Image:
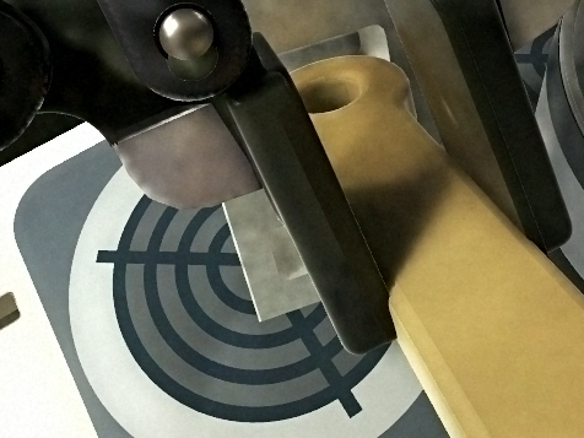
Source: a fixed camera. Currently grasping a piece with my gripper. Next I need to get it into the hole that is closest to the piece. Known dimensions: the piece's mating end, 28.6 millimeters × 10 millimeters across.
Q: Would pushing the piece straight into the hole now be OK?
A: Not yet. Roll the piece 4 deg clockwise, as seen from its rear end. Then slide it straight in.
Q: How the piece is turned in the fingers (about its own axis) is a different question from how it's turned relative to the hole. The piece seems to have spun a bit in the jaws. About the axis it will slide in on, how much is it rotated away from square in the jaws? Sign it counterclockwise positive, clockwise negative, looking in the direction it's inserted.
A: -6°
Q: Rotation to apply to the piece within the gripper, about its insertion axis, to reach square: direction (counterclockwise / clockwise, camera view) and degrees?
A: counterclockwise, 6°
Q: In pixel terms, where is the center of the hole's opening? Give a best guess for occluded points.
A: (310, 79)
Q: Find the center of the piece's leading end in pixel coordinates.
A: (311, 84)
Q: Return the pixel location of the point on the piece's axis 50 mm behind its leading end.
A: (417, 228)
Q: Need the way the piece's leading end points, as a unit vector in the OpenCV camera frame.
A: [-0.26, -0.39, 0.89]
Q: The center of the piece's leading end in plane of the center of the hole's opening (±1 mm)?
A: Yes
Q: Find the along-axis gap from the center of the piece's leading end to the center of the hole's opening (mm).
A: 0.4 mm
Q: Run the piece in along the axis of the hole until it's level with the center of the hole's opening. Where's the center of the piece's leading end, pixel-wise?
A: (310, 83)
